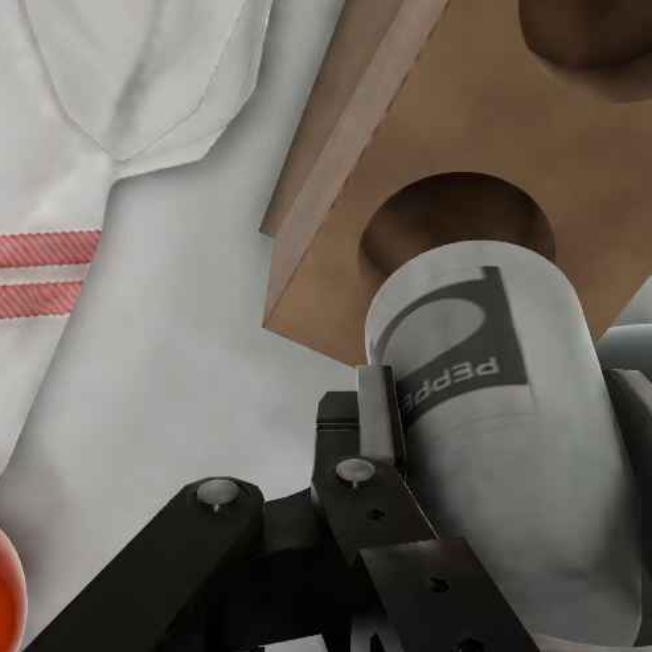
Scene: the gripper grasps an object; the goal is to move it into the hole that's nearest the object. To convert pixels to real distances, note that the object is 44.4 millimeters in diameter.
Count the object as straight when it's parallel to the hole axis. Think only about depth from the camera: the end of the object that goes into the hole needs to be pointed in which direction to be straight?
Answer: Away from the camera
